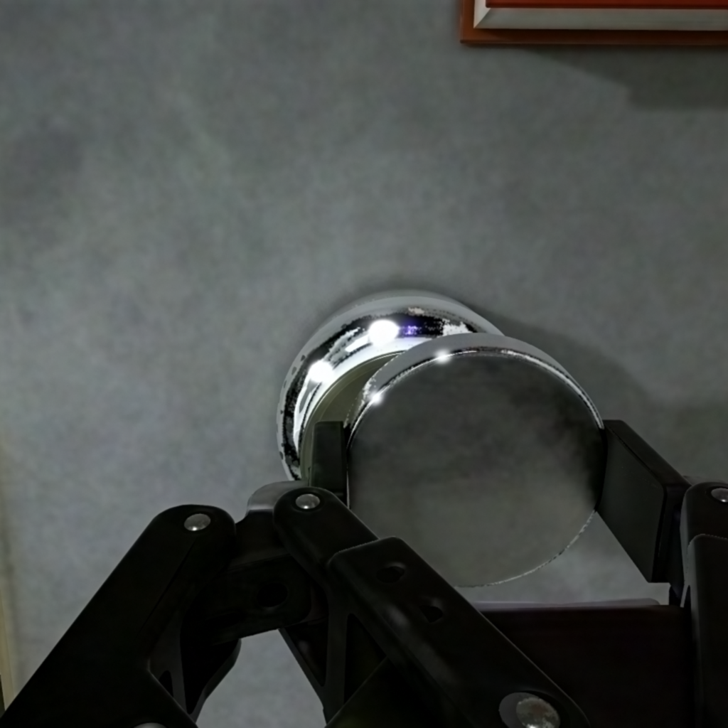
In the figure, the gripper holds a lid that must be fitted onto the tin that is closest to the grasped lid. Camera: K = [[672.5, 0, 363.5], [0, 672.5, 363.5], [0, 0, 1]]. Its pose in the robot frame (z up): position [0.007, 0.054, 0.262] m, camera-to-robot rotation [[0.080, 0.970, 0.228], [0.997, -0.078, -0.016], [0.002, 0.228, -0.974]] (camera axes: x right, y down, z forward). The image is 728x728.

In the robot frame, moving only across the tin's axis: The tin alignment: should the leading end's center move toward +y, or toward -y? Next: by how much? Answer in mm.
-y, 13 mm

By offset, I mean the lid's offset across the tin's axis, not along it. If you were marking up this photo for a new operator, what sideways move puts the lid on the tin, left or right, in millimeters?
Left, 13 mm

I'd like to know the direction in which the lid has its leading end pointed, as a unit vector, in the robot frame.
[-0.11, -0.02, -0.99]

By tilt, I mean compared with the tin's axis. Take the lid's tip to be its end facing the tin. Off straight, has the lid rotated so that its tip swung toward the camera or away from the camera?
Toward the camera

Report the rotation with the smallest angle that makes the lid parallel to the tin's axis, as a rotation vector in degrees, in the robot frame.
[1, -6, 0]

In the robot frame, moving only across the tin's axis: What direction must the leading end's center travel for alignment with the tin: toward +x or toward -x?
+x

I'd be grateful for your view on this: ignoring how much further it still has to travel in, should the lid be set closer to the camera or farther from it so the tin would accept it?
farther

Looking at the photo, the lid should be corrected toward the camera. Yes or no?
No
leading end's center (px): (466, 453)
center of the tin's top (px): (415, 463)
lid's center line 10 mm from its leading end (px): (473, 472)
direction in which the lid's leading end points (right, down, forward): [-0.03, -0.33, 0.94]
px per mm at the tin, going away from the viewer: 3.6
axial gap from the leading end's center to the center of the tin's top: 6 mm
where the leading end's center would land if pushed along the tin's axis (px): (463, 445)
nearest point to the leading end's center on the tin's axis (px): (417, 472)
